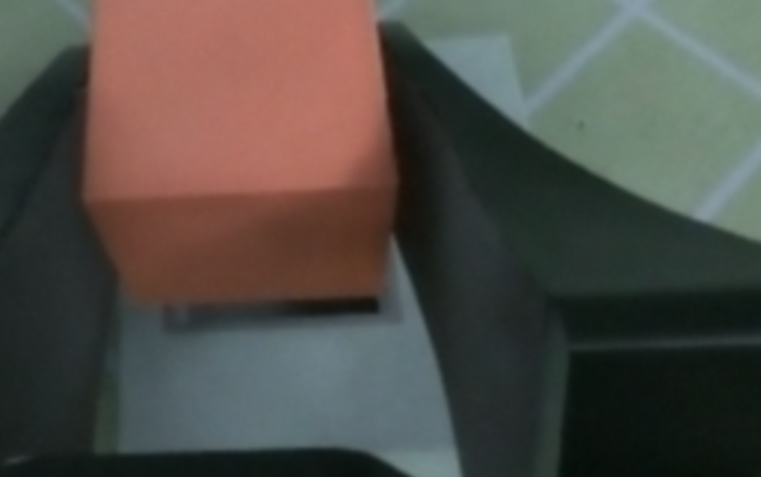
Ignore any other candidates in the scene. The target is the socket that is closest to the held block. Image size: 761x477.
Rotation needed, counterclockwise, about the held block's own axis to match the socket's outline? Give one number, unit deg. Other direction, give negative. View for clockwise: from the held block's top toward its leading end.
1

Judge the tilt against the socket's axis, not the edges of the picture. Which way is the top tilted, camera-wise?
Away from the camera.

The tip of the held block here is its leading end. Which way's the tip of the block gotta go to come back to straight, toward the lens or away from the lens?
Away

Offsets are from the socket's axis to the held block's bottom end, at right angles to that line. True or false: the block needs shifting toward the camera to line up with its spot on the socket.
False

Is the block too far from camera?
No

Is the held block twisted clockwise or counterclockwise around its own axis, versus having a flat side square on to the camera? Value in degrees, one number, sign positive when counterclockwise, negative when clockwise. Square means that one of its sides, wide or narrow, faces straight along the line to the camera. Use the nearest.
-5
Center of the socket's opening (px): (273, 217)
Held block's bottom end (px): (250, 187)
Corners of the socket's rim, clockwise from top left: (171, 133), (364, 120), (390, 313), (173, 323)
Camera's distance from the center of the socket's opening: 17.4 cm
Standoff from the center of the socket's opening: 28 mm
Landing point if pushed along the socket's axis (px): (261, 252)
